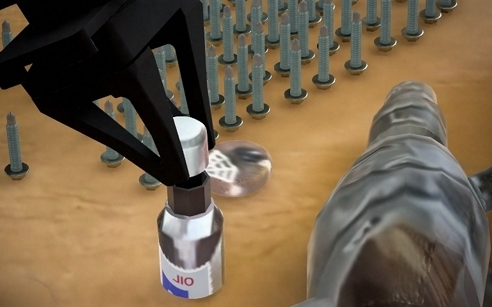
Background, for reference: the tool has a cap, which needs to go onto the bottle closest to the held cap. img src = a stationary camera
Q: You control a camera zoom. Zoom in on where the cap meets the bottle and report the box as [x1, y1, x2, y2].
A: [120, 110, 230, 220]
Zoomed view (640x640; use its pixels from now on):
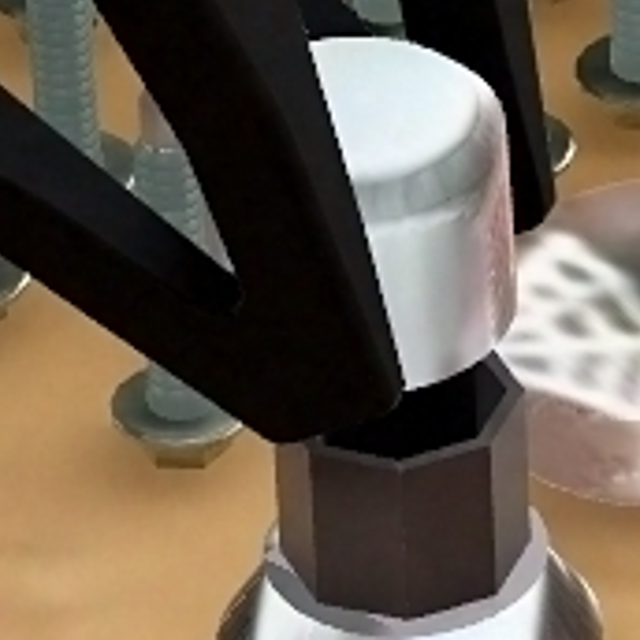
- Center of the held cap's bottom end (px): [361, 305]
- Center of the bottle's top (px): [398, 394]
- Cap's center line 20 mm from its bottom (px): [351, 115]
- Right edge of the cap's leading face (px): [518, 297]
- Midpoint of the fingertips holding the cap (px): [420, 327]
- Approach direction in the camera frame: [0.02, 0.81, 0.58]
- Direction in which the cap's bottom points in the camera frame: [0.02, 0.81, 0.59]
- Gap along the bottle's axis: 9.8 mm
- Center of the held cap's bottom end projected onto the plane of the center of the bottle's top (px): [365, 397]
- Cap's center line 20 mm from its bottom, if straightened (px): [351, 114]
